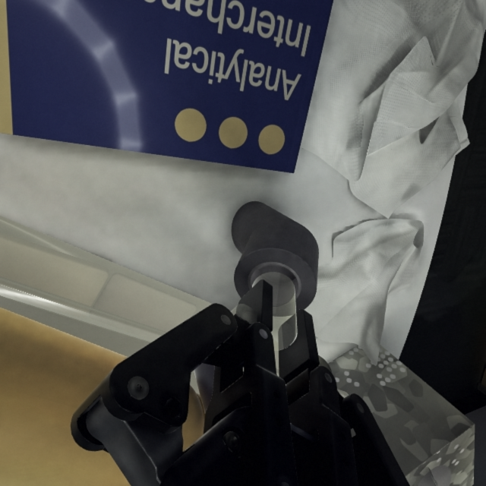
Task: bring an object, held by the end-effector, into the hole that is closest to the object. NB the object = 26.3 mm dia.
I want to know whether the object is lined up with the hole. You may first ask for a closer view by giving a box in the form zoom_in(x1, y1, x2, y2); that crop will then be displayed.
zoom_in(220, 250, 320, 350)
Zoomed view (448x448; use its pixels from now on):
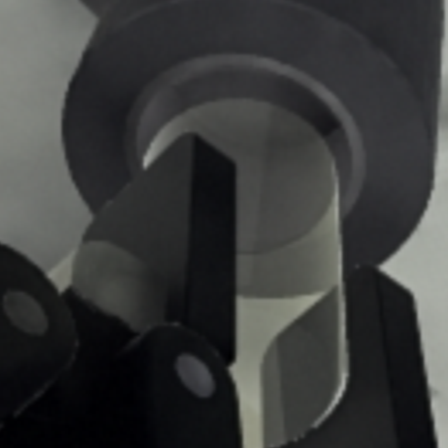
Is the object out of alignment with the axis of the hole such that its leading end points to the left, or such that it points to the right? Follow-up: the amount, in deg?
Left, 8°
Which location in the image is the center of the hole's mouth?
(242, 156)
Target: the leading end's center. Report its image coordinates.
(238, 179)
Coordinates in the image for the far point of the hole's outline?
(222, 237)
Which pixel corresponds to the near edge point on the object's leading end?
(258, 100)
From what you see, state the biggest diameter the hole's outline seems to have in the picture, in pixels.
219 px
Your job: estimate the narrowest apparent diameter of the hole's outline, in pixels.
173 px
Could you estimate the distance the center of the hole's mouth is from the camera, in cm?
20.8 cm
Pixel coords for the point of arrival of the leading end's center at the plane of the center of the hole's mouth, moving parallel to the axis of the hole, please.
(243, 159)
